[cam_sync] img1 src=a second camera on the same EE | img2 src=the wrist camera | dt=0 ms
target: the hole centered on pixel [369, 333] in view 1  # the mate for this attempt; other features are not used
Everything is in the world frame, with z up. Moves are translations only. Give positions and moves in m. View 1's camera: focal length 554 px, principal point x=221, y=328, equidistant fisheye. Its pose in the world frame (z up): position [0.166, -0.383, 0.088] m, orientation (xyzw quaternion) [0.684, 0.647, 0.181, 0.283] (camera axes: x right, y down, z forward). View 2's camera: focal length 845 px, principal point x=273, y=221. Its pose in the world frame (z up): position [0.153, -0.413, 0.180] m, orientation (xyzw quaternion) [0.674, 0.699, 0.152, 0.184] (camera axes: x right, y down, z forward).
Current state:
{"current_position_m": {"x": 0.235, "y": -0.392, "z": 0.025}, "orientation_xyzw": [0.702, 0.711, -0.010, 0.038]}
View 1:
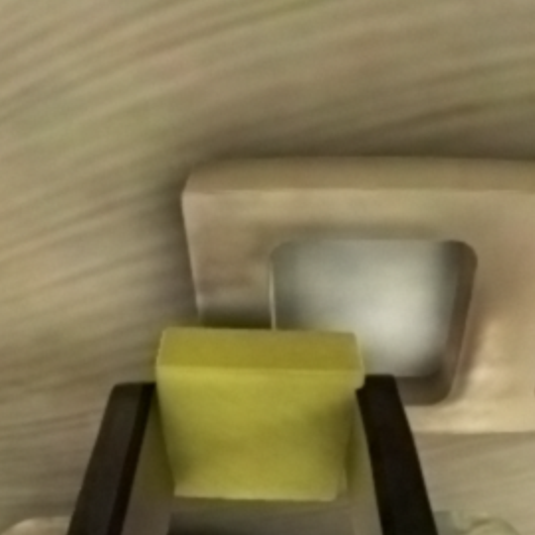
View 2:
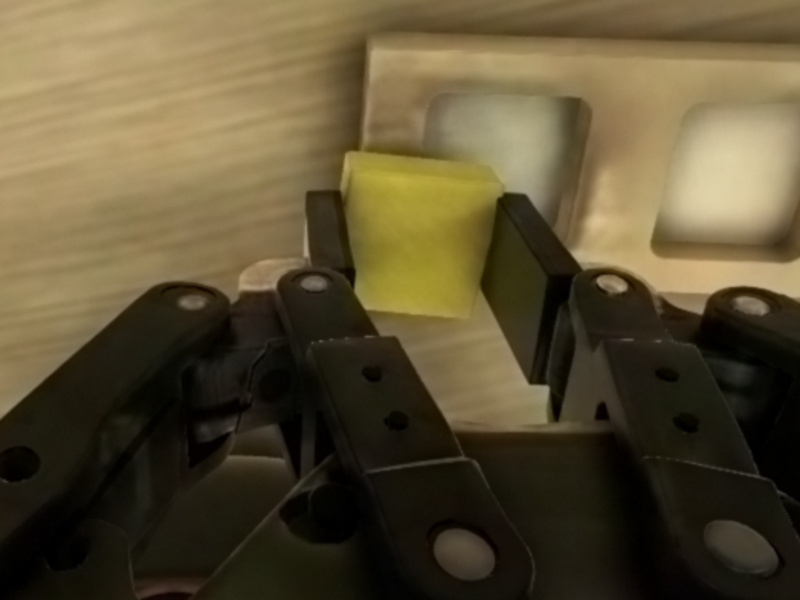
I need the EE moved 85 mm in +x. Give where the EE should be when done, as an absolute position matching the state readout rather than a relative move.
{"x": 0.320, "y": -0.392, "z": 0.025}
